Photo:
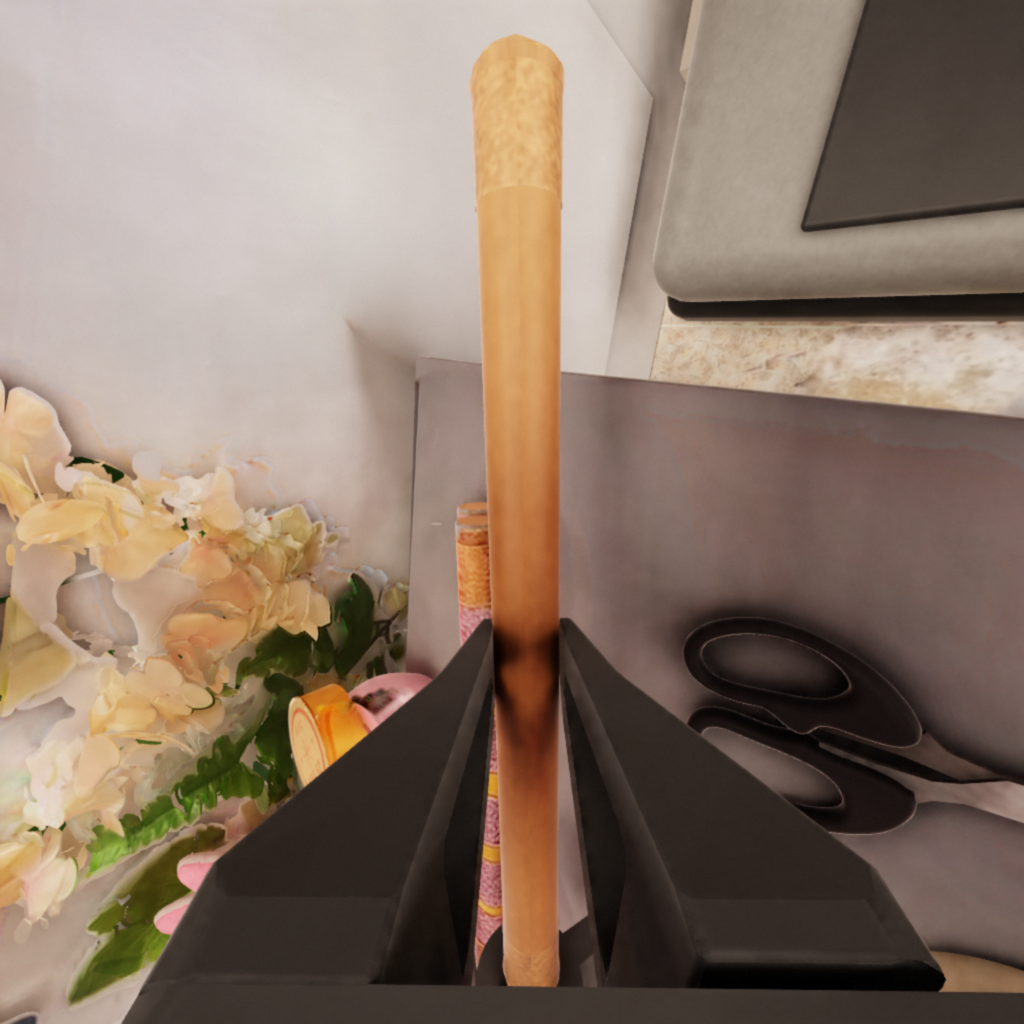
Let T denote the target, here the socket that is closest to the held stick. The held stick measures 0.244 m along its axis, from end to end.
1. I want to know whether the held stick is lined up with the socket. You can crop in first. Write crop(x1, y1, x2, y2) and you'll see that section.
crop(410, 744, 690, 1024)
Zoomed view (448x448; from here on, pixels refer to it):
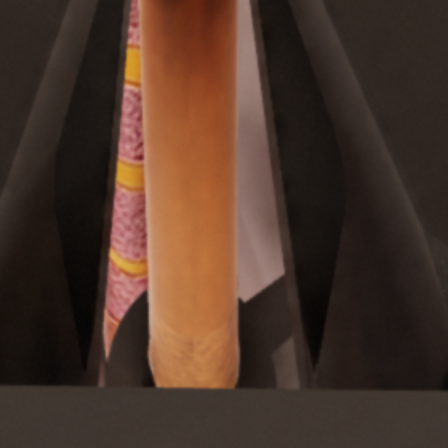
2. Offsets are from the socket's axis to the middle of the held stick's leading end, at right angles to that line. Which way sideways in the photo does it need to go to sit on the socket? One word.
left
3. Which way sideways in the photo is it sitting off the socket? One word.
right
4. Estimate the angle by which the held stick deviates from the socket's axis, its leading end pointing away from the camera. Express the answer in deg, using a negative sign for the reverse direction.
0.8
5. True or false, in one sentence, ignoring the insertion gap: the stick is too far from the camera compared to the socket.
True, it is too far from the camera.
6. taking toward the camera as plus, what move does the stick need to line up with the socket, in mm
+2.1 mm
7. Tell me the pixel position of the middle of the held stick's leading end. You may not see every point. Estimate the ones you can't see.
[193, 360]
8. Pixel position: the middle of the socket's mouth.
[190, 375]
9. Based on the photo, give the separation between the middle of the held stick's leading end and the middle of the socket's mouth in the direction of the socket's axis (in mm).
0.6 mm
